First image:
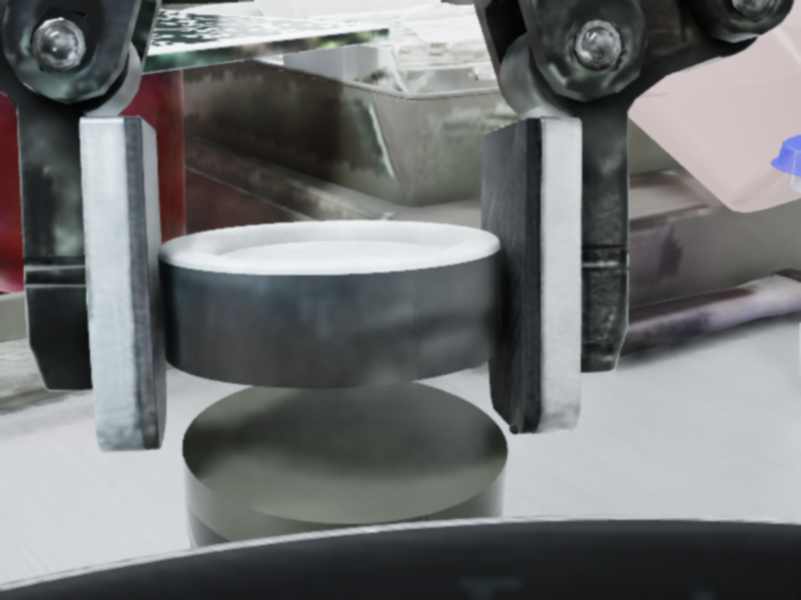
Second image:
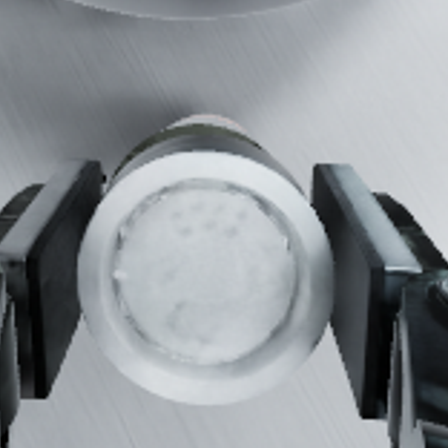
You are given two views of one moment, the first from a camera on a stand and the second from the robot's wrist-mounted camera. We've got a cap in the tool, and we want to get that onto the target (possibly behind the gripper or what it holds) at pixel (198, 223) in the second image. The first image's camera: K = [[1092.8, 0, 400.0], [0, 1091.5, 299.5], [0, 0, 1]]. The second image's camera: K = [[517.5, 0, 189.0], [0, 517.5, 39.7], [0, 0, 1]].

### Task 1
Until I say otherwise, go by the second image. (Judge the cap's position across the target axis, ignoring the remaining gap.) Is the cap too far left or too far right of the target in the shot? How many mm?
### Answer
Right, 1.6 mm

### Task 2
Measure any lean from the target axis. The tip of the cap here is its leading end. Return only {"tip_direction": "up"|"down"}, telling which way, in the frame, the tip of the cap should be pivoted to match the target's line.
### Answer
{"tip_direction": "down"}

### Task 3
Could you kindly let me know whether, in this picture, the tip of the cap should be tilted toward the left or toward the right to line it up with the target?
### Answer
The tip should be tilted toward the right.

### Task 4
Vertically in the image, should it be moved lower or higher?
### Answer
Higher
